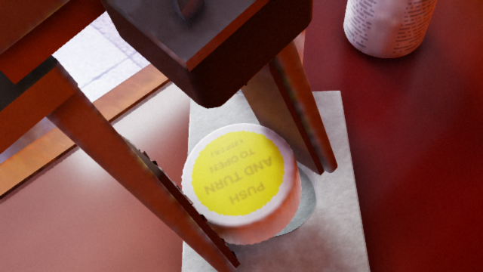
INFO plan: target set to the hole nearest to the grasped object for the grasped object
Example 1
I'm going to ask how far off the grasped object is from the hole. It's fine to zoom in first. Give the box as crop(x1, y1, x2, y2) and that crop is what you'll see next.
crop(90, 12, 350, 272)
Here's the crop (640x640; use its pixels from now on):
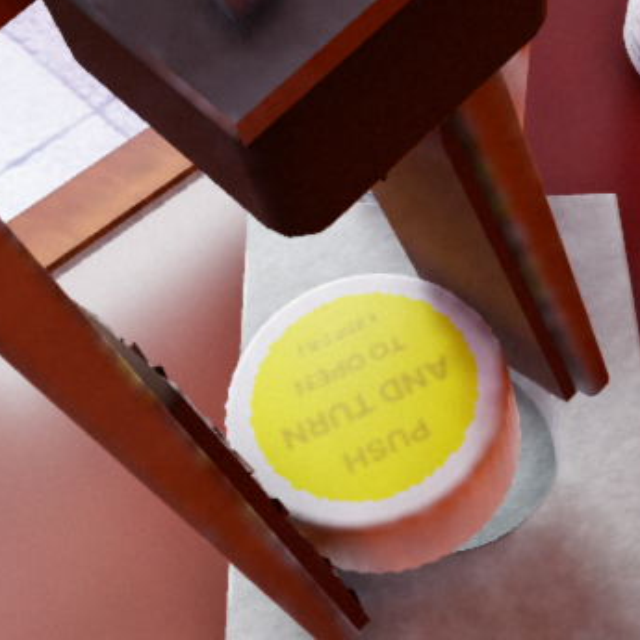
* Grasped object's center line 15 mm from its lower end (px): [362, 392]

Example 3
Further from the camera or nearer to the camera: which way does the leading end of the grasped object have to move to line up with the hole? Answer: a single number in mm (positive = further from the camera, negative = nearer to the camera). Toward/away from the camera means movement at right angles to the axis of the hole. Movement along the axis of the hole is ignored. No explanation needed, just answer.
+10.7

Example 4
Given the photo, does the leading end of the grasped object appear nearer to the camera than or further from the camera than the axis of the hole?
Nearer
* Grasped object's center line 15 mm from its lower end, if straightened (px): [381, 385]
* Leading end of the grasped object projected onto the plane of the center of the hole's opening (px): [388, 496]
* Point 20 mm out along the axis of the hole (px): [430, 363]
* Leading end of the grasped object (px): [385, 441]
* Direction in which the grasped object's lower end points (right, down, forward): [0.20, 0.51, 0.84]
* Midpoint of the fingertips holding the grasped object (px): [415, 464]
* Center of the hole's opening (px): [430, 431]
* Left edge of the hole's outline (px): [301, 435]

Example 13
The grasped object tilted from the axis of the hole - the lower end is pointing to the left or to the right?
Right

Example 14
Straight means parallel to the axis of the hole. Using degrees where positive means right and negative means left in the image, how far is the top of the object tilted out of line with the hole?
-9°
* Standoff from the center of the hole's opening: 17.4 mm
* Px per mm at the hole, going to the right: 6.5

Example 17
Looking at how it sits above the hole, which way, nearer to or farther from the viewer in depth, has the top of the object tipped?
Toward the viewer

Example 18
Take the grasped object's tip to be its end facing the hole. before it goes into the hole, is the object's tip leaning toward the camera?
no
